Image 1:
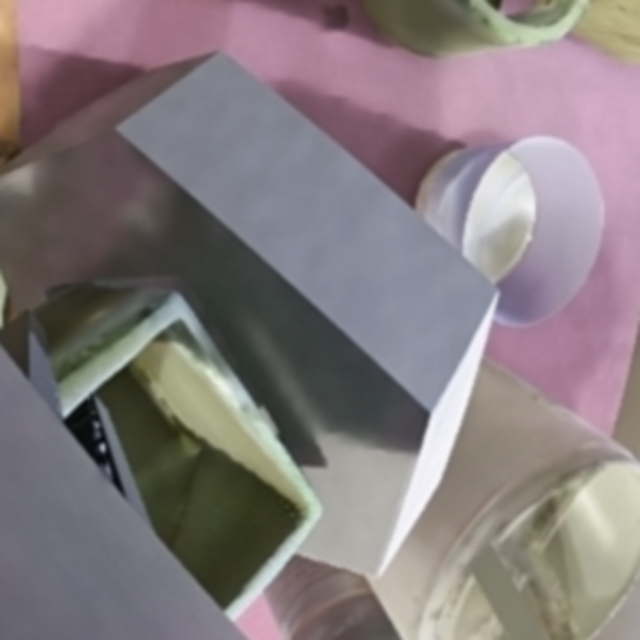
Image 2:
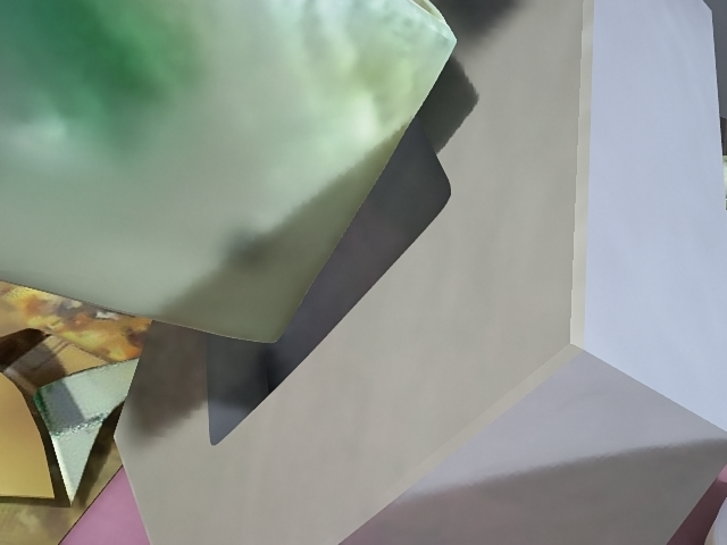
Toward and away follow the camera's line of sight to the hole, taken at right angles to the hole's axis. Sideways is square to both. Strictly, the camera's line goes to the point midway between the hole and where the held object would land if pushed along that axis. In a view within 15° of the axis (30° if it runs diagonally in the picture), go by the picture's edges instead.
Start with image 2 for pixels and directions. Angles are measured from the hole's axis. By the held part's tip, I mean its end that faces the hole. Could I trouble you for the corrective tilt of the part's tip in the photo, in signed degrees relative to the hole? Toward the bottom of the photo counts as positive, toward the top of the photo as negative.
+9°

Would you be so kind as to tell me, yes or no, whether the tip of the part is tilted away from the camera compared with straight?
No

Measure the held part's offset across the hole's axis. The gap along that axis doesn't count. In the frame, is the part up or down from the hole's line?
It's up from the line in the frame.

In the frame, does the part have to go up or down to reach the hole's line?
It has to go down in the frame.

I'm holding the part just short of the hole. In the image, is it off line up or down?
up

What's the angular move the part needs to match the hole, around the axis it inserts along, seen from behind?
3 degrees clockwise

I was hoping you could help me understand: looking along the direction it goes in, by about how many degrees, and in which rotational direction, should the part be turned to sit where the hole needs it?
3° clockwise

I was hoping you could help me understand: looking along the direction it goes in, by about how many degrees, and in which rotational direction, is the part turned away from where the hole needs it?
3° counterclockwise

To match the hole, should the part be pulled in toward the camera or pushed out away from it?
Pushed out

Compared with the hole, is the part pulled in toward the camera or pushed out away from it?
Pulled in
